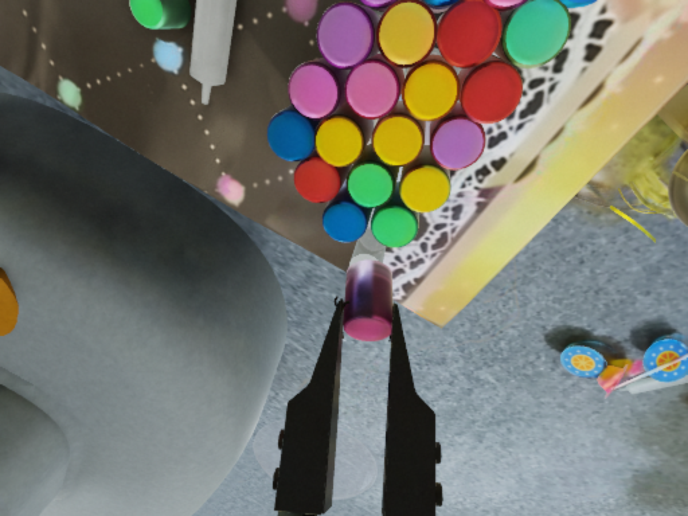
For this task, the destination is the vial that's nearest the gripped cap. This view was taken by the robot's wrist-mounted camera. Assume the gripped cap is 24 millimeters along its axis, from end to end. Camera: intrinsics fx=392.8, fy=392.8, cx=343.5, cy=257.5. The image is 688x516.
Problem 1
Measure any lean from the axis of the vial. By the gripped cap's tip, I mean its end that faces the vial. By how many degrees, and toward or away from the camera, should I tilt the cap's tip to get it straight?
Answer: 17 degrees, away from the camera.

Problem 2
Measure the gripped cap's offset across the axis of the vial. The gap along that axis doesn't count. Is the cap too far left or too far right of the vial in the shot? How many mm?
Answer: Right, 2.0 mm

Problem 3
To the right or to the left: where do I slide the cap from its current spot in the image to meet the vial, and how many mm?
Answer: To the left, 2.0 mm

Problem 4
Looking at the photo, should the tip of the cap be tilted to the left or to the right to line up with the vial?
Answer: To the right.
